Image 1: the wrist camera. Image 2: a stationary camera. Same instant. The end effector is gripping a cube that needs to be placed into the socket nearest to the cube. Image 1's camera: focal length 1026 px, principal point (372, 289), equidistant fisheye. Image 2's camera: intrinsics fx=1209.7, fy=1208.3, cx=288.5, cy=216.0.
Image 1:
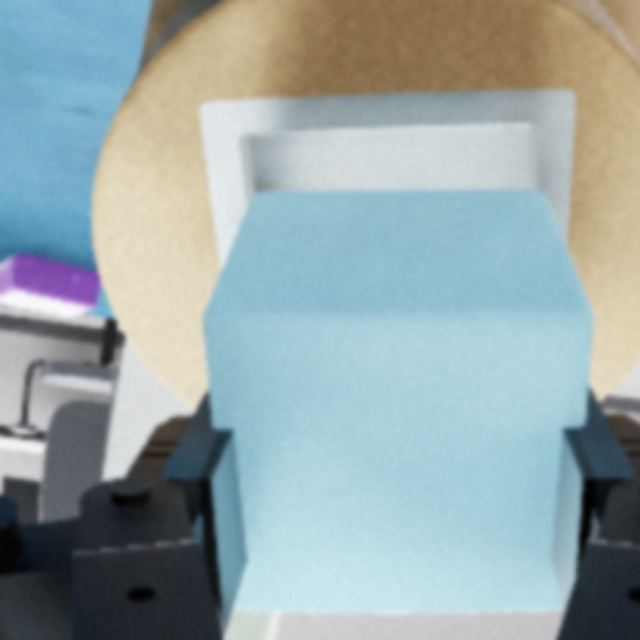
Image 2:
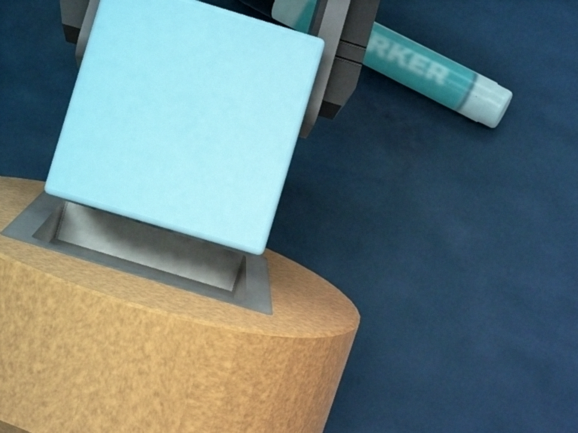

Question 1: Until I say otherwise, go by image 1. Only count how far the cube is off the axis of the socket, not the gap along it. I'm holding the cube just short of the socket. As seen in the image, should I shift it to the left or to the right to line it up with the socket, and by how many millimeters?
To the left, 1 mm

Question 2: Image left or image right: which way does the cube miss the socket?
Image right

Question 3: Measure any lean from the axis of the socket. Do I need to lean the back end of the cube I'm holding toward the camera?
No.

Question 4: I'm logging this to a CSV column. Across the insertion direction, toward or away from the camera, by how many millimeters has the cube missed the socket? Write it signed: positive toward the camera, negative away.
-9

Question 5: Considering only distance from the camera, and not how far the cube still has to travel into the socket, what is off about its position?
It is too far from the camera
